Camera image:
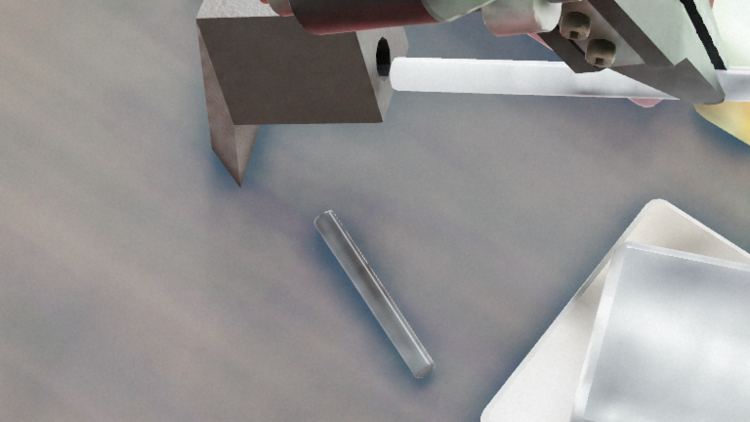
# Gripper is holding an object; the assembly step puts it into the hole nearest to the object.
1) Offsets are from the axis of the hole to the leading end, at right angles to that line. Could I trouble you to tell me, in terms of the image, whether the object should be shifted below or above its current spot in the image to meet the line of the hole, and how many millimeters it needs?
Above, 2.9 mm
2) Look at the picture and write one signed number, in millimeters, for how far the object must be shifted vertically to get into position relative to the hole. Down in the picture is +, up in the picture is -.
-2.9 mm
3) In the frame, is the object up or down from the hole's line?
It's down from the line in the frame.
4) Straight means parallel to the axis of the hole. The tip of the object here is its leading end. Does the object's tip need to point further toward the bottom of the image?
Yes
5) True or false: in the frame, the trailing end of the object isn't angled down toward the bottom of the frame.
False
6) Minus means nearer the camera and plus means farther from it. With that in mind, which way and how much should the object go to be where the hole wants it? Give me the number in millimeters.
+4.8 mm
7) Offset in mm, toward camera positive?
4.8 mm
